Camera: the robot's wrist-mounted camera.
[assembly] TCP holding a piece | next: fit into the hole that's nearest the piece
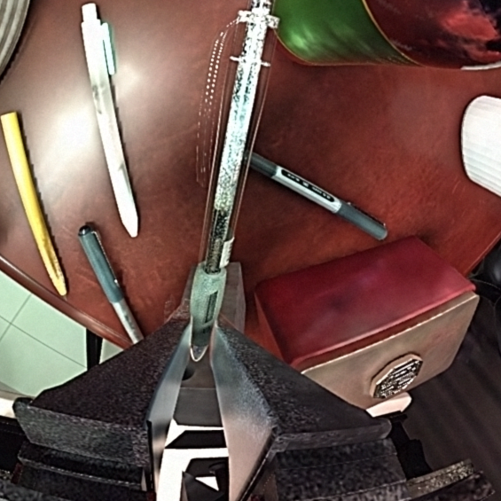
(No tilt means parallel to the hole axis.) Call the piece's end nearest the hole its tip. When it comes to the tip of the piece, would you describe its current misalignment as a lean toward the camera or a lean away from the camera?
Away

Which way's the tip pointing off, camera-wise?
Away from the camera.

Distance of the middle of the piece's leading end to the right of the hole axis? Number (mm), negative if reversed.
8

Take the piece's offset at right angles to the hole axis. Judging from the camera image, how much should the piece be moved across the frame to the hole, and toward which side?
8 mm toward the left

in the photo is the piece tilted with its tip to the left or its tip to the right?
left

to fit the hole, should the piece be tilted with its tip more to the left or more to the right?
right
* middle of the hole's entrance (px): x=182, y=370
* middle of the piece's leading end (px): x=195, y=358
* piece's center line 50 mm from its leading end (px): x=209, y=281
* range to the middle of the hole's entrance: 15.5 cm
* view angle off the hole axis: 39.2 degrees
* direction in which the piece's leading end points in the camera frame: [-0.16, 0.78, 0.60]
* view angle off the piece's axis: 32.1 degrees
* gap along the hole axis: 8 mm
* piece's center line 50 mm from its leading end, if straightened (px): x=170, y=270
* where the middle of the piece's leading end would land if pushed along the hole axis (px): x=198, y=368
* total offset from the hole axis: 8 mm
